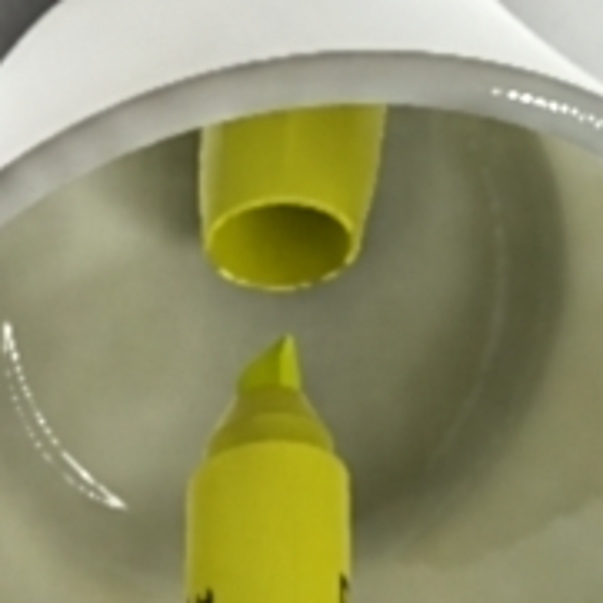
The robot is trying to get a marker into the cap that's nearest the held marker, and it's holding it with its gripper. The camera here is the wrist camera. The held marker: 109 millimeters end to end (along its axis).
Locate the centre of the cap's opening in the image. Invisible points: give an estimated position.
[280, 246]

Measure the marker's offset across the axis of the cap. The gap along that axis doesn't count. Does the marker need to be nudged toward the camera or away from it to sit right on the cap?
Away from it

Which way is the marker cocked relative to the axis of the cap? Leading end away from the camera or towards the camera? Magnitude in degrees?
away, 5°

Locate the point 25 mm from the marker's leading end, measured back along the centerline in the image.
[271, 566]

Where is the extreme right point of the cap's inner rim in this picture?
[352, 247]

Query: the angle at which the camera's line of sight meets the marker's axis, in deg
55°

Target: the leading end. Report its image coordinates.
[273, 342]

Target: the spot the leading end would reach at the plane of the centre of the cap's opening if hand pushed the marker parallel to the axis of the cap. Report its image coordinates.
[283, 234]

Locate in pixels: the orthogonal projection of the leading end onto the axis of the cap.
[270, 353]

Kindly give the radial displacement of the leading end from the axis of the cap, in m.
0.0020 m
